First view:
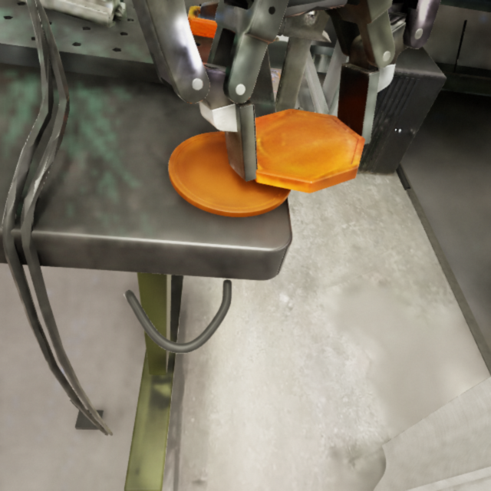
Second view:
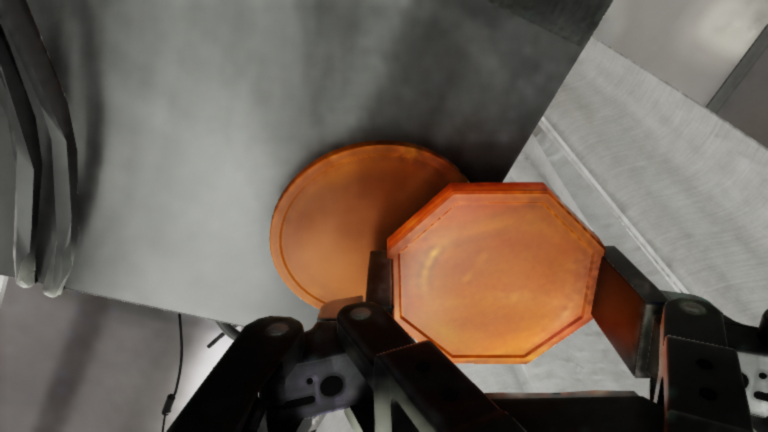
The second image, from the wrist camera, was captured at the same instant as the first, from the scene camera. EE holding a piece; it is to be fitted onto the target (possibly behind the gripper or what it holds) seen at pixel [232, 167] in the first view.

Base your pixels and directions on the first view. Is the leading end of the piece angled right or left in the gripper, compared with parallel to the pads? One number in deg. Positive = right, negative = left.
0

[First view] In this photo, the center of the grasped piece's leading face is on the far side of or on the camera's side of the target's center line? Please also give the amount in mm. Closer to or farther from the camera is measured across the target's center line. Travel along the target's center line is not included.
13 mm to the far side

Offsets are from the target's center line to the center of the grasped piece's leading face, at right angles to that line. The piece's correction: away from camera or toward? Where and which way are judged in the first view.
Toward the camera.

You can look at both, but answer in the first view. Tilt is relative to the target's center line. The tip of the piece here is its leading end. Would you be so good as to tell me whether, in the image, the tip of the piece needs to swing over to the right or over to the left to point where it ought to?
It needs to swing 9° over to the left.

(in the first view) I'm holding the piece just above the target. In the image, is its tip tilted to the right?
Yes
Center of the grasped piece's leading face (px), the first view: (298, 152)
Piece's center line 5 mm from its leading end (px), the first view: (299, 144)
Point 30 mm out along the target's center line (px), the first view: (239, 117)
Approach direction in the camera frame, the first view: [-0.14, 0.64, 0.75]
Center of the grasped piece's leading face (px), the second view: (489, 273)
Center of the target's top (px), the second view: (378, 241)
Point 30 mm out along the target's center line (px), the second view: (390, 306)
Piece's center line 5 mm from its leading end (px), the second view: (492, 282)
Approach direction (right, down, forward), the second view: [-0.12, -0.54, 0.83]
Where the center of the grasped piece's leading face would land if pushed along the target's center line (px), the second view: (481, 254)
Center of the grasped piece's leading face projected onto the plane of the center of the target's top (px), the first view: (294, 167)

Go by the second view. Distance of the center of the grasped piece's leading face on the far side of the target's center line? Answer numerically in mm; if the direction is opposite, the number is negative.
18

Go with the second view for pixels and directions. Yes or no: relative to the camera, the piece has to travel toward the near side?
Yes
